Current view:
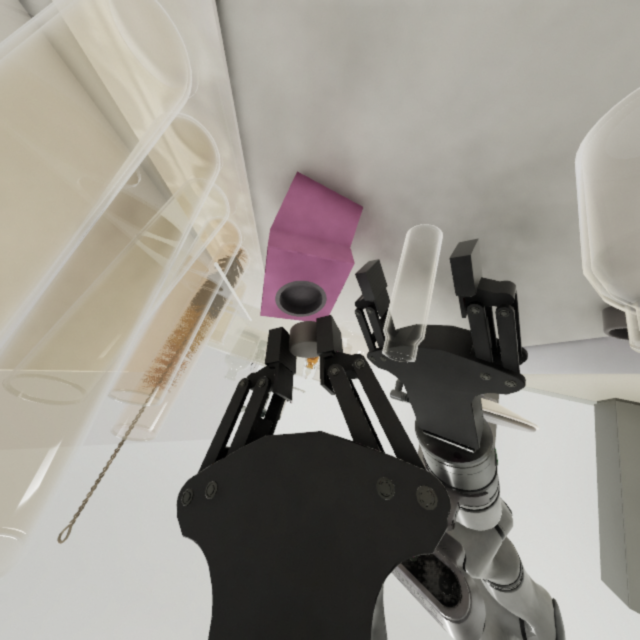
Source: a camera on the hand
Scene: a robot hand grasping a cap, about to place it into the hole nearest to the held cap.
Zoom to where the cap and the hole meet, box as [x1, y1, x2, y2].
[250, 260, 360, 370]
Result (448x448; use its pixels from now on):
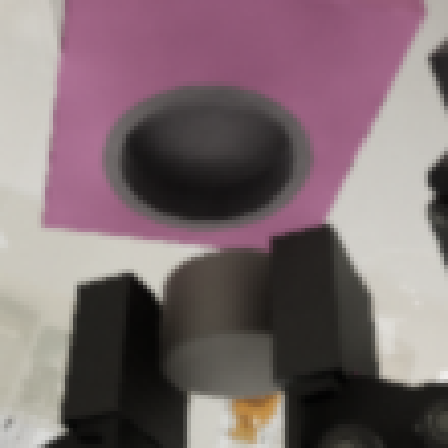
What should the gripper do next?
Tilt the cap's tail end 4° toward the viewer, pivoting on its leading end. Move the cap 3.6 mm to the left and 3.4 mm toward the viewer. Then push it straight in.
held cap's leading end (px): x=237, y=287
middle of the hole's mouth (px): x=208, y=164
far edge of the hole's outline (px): x=210, y=221
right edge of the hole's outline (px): x=296, y=162
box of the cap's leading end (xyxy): [163, 245, 311, 323]
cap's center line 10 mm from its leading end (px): x=238, y=353
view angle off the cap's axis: 59°
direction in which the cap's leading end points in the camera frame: [-0.04, -0.83, 0.56]
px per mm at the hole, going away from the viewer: 4.7
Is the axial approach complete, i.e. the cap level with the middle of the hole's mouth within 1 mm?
no
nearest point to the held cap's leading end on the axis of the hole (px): x=210, y=273
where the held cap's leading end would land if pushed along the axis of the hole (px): x=233, y=179
